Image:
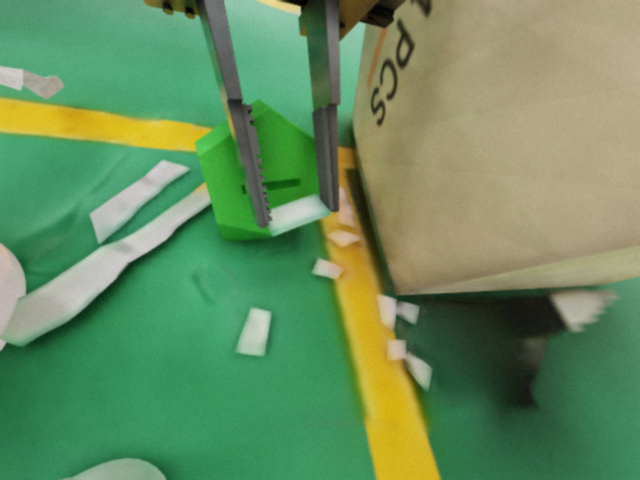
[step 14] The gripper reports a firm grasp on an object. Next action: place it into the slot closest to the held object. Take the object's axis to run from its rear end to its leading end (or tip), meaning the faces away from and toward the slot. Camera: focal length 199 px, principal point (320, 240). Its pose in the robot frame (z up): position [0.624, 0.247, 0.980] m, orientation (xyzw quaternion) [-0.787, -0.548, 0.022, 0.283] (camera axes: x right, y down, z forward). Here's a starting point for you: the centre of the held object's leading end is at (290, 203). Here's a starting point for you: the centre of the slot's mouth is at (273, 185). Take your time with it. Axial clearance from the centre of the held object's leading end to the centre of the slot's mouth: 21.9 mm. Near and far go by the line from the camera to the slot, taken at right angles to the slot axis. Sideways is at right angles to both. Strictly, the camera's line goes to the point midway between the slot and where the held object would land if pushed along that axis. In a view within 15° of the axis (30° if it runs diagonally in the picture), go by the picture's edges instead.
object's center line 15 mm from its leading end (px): (299, 217)
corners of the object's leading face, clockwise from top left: (260, 211), (316, 193), (316, 197), (261, 215)
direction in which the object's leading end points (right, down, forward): [-0.47, -0.65, 0.60]
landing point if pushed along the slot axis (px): (278, 187)
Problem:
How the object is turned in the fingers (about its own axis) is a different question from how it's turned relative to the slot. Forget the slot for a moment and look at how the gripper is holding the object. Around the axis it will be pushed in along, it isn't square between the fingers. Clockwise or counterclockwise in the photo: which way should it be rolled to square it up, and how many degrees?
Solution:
clockwise, 9 degrees
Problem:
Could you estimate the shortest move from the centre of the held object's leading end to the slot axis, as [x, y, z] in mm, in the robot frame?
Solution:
[-0.7, -3.7, 1.9]
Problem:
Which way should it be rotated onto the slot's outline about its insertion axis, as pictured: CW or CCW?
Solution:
CW
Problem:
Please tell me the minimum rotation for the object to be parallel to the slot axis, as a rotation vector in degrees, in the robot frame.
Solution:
[0, -1, 0]
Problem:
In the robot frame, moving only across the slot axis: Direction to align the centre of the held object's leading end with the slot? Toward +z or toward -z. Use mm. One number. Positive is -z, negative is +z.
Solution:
-1.9
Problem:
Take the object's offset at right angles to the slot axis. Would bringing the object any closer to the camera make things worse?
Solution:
No
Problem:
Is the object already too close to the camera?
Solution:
No
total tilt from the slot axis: 1°
